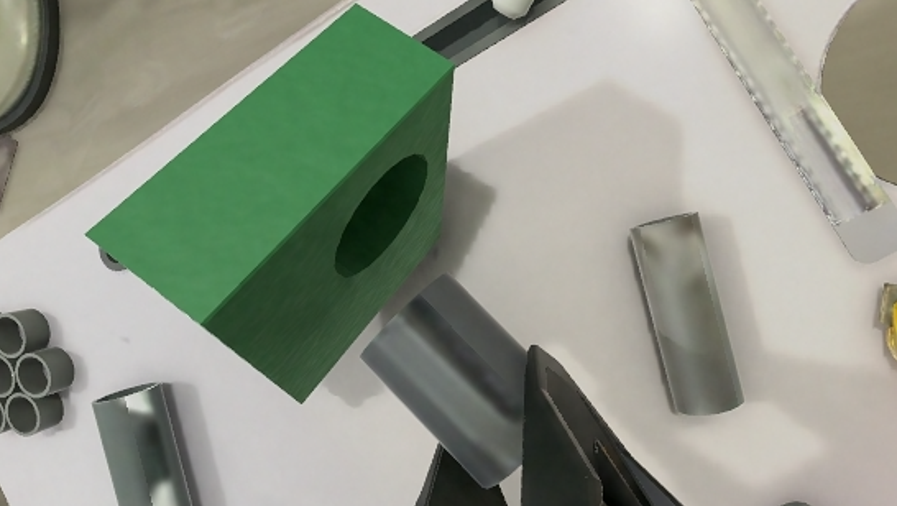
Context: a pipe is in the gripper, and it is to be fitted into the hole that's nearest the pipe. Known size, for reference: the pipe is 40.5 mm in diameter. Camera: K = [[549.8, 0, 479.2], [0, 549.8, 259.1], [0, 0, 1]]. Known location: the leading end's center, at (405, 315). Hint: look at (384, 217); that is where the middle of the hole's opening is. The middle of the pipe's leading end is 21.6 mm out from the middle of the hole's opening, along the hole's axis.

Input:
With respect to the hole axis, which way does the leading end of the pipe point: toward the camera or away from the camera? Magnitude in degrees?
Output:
5 deg toward
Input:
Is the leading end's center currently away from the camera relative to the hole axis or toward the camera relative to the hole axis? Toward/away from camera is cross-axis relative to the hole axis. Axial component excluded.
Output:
Away
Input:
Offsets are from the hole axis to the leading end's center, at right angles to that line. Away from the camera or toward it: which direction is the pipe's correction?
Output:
Toward the camera.
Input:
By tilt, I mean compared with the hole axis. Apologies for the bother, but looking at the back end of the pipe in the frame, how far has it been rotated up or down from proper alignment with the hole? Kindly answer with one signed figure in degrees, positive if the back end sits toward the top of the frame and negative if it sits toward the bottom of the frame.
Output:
-10°
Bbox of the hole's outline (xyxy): [334, 154, 427, 277]
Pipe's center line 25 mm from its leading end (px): (458, 369)
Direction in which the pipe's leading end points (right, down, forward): [-0.71, -0.70, 0.08]
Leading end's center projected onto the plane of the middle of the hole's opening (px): (354, 279)
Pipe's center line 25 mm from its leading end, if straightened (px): (466, 358)
